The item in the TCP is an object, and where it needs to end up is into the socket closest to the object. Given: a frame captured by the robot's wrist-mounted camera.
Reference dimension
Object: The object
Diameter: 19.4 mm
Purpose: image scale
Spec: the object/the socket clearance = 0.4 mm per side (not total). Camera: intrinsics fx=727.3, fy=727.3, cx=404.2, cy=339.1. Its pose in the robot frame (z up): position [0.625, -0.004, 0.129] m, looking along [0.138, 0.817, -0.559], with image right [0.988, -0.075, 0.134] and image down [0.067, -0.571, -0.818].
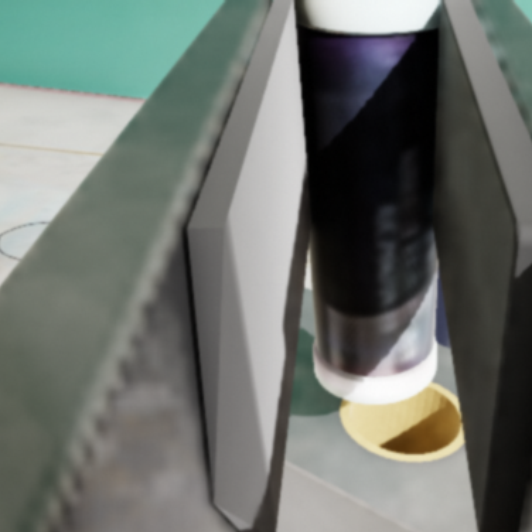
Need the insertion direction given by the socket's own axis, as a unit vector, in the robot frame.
[0.00, 0.00, -1.00]

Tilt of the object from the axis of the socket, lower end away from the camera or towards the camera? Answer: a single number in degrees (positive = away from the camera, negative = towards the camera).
3

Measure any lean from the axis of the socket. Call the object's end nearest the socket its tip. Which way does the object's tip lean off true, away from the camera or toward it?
Away

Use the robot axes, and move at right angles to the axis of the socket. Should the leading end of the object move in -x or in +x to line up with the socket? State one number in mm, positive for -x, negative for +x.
-7.4

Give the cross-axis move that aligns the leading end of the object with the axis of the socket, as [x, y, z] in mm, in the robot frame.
[7.4, 6.0, 0.0]

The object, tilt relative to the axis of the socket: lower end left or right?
Right

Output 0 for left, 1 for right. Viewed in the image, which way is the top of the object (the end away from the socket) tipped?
0

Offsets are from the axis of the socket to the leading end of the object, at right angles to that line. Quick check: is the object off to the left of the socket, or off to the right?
It's off to the left.

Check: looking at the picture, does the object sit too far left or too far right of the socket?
Too far left

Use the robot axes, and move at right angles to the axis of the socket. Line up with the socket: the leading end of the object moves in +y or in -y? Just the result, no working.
+y

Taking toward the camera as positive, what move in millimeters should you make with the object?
-7.1 mm

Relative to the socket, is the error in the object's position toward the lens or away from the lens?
Toward the lens

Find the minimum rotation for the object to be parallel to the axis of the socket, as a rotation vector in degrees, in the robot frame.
[-2, 7, 0]

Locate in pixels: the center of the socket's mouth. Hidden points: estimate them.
(405, 415)

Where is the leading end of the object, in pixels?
(375, 366)

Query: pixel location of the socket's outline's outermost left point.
(350, 406)

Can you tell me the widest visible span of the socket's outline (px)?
112 px

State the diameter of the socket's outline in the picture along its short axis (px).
72 px

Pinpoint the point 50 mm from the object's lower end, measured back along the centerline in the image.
(371, 37)

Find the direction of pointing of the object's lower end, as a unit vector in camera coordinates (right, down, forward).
[-0.01, 0.80, 0.59]

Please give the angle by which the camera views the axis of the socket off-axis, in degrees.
50 deg

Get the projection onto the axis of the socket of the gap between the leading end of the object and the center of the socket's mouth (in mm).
15.0 mm

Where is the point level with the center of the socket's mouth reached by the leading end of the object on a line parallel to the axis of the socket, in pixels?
(365, 435)
